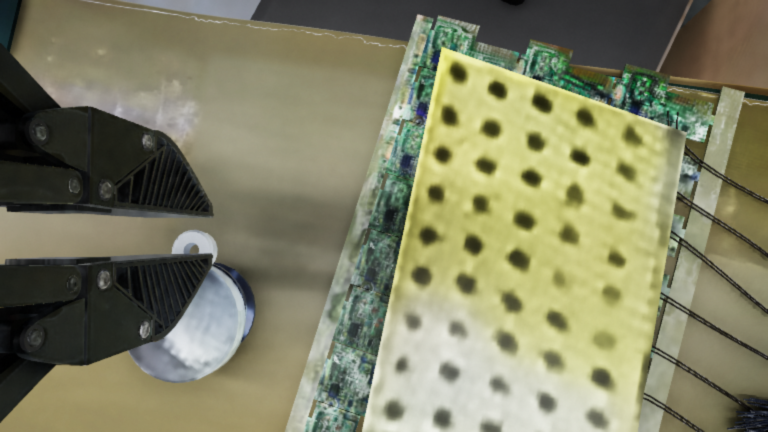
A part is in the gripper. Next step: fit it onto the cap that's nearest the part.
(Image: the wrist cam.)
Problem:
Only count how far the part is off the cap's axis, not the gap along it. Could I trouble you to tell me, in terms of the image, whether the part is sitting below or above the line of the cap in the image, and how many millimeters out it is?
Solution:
Above, 26 mm

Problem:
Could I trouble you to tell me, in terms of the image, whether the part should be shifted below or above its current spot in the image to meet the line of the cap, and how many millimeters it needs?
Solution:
Below, 26 mm

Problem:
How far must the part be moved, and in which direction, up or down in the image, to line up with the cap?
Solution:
26 mm down

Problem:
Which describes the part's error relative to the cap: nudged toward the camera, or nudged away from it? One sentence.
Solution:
It's nudged toward the camera.

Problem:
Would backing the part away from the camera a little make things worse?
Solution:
No

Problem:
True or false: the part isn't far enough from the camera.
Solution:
True
